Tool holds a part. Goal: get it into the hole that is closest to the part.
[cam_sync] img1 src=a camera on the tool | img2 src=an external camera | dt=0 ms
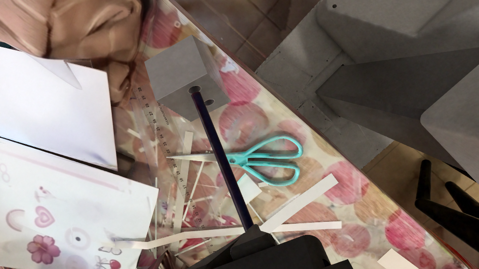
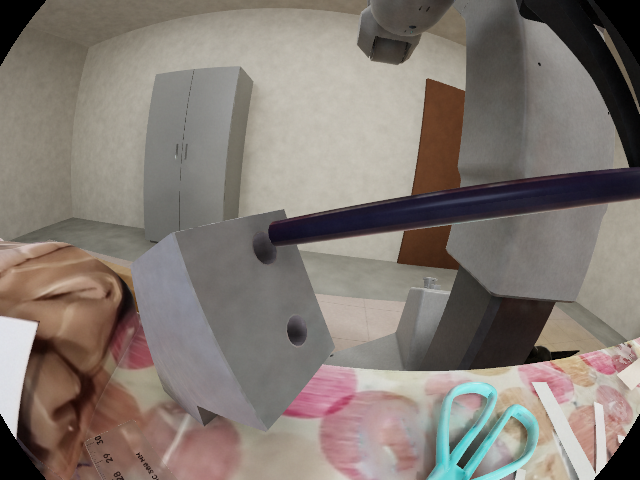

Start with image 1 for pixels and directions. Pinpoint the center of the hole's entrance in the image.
(194, 89)
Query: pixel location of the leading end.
(195, 93)
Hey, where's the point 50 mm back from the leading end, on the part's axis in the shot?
(217, 148)
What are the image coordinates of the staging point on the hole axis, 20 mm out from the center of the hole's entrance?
(201, 109)
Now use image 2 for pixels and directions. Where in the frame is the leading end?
(275, 234)
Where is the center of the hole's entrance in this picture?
(265, 248)
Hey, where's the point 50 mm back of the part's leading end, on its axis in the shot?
(443, 207)
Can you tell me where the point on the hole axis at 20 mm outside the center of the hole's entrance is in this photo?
(314, 230)
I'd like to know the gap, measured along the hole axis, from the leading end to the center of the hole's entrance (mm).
5.8 mm
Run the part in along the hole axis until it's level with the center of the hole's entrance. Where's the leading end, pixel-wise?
(263, 239)
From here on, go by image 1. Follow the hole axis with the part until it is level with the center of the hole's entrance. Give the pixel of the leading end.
(193, 88)
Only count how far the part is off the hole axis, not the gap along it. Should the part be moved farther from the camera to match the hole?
Yes
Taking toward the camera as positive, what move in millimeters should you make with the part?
-3.1 mm
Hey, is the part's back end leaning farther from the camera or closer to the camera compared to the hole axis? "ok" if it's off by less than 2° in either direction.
farther
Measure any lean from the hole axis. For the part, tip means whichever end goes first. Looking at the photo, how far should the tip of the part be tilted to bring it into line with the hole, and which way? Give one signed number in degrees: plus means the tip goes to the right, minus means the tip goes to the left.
2°
